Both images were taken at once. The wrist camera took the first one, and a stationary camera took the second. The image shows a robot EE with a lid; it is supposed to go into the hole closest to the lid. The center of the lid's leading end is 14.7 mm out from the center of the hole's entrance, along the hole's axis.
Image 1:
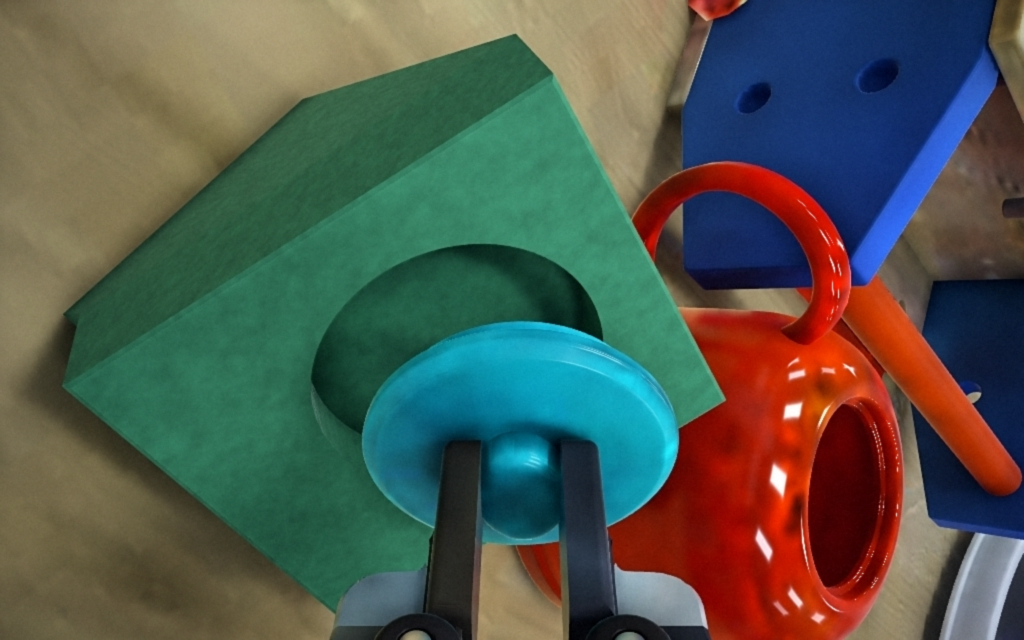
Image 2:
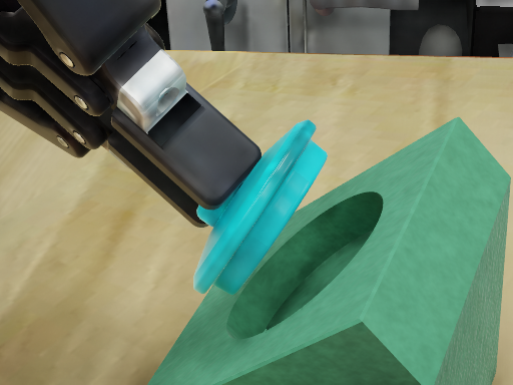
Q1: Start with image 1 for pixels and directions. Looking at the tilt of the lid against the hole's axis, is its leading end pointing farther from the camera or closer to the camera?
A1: closer
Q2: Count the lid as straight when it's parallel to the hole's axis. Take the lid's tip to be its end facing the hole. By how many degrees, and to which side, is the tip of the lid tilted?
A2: 17° to the right
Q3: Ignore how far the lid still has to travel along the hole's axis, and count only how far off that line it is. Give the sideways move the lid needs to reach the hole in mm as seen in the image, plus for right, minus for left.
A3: -7.6 mm
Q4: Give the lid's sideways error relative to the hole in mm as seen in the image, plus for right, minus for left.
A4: +7.6 mm
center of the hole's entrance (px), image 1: (462, 375)
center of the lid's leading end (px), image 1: (519, 412)
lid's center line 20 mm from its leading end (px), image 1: (519, 498)
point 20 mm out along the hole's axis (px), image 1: (485, 438)
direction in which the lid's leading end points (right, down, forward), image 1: [0.00, -0.67, 0.75]
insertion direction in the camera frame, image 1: [-0.26, -0.53, 0.81]
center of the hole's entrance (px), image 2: (302, 263)
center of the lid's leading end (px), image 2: (280, 225)
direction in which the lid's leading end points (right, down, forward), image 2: [0.83, 0.56, 0.01]
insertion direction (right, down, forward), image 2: [0.67, 0.72, 0.21]
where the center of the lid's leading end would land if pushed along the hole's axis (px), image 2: (315, 261)
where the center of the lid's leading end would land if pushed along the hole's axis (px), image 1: (500, 367)
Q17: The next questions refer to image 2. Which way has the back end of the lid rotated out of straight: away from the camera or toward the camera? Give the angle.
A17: Away from the camera, 11°
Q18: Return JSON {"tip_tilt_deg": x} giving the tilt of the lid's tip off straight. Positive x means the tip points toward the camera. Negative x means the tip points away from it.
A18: {"tip_tilt_deg": 11}
